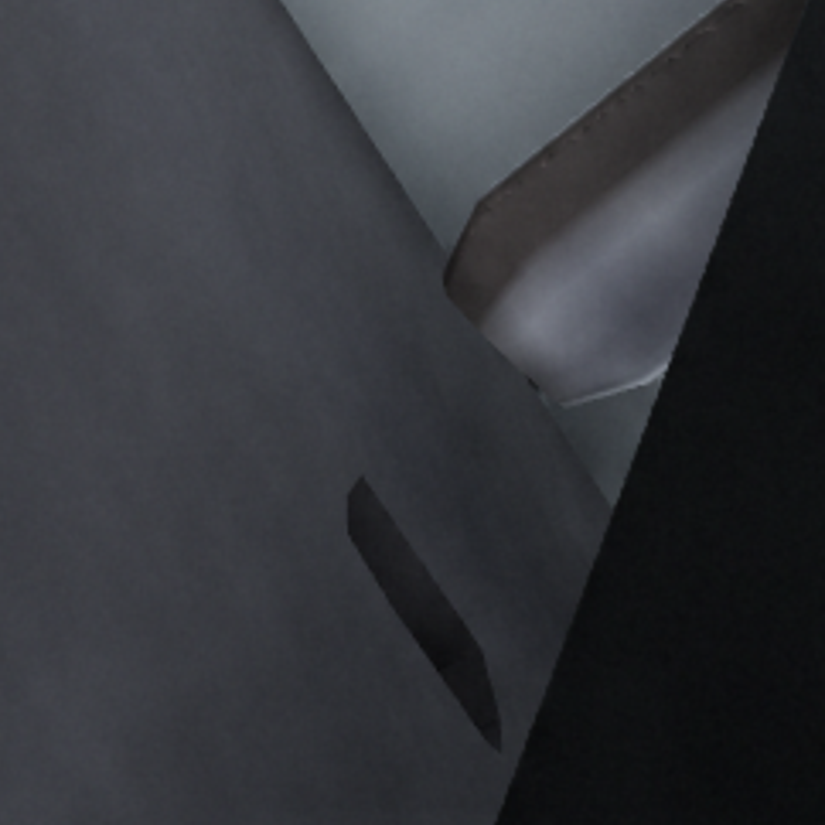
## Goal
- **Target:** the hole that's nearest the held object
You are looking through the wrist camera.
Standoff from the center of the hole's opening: 6.2 mm

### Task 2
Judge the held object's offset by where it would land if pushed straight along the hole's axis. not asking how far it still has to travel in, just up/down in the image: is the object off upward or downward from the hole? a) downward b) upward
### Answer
b

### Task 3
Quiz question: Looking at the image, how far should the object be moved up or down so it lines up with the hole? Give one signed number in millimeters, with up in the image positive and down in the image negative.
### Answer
-6.2 mm
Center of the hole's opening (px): (424, 608)

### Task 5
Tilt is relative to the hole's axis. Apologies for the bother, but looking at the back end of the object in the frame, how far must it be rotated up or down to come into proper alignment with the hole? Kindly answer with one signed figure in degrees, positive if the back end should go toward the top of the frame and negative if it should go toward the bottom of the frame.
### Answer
-12.7°

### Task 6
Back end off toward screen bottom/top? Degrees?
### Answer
Toward screen top, 12.7°
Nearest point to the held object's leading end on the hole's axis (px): (620, 510)
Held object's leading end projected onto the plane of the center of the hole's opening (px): (298, 429)

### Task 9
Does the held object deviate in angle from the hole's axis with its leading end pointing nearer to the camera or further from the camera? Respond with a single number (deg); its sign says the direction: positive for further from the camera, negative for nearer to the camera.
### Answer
2.1

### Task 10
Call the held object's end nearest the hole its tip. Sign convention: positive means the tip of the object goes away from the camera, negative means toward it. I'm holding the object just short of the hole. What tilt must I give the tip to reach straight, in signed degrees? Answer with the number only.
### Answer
-2.1

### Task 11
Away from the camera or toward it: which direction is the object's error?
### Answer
Toward the camera.

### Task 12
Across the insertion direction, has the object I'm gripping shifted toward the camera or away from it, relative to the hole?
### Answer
It has shifted toward the camera.
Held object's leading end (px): (500, 329)
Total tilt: 12.8 deg
